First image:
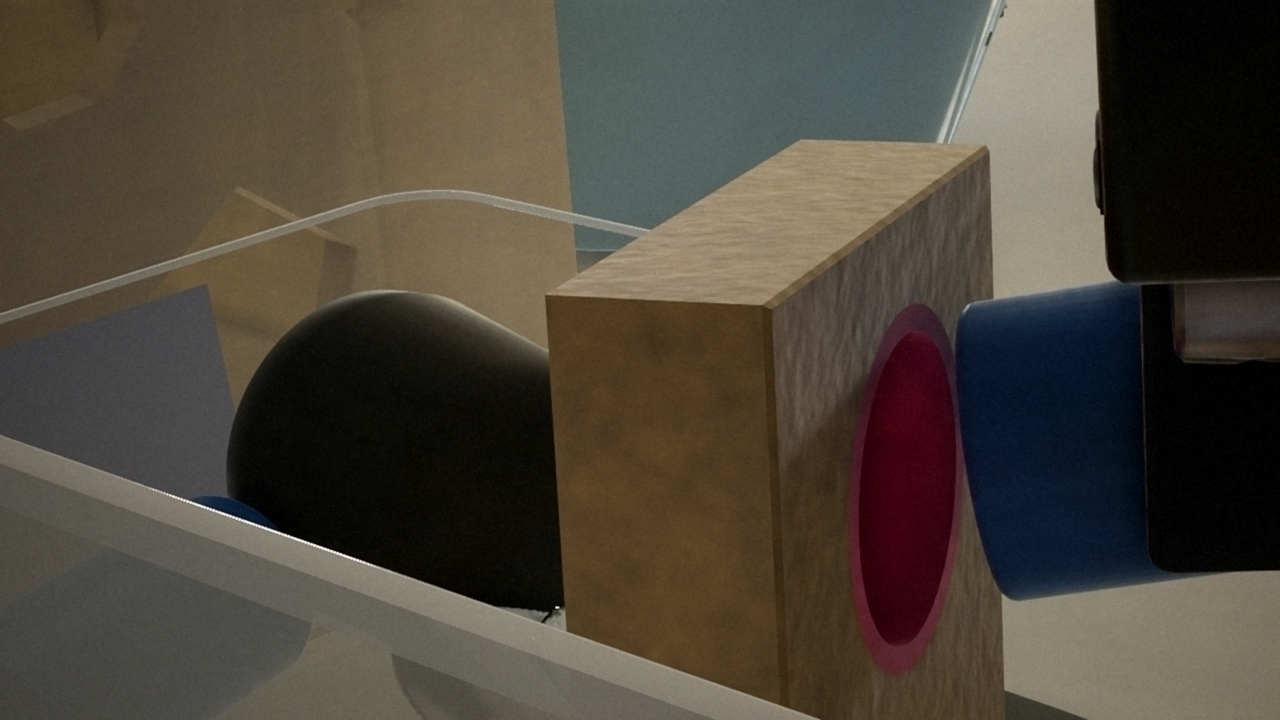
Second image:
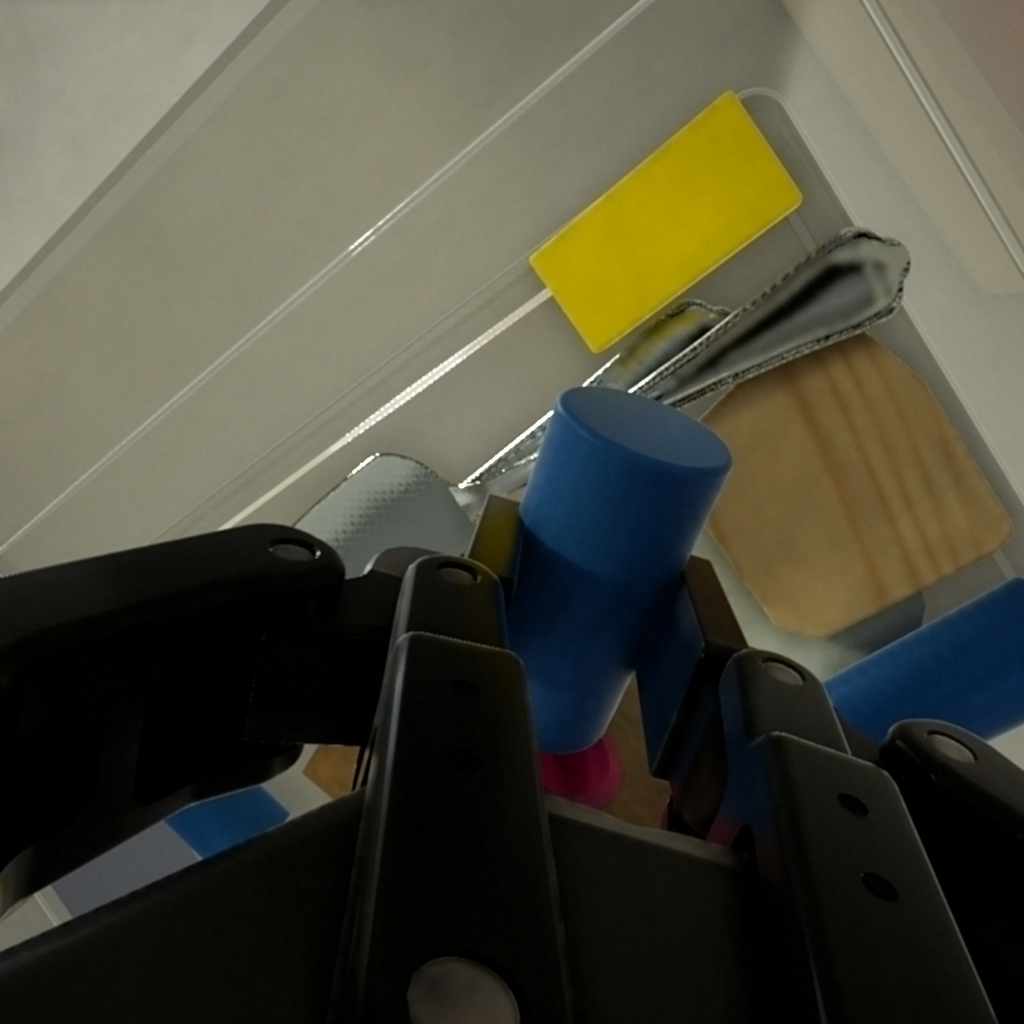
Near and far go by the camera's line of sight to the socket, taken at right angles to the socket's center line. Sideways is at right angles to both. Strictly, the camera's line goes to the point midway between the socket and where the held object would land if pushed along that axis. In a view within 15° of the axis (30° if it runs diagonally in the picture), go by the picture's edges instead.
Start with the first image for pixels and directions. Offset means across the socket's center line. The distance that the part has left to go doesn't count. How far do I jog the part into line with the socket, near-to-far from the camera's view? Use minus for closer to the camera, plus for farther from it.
-4.1 mm
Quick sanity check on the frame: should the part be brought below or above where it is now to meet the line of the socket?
Below
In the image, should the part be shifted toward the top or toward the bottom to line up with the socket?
Toward the bottom
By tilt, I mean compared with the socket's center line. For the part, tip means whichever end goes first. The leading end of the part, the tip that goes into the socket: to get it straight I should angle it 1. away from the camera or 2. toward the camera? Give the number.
1
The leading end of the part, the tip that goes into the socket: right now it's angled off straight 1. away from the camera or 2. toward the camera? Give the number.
2
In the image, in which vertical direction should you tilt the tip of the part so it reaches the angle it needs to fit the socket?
Up
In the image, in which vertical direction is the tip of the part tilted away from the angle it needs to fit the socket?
Down
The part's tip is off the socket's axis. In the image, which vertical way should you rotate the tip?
Up
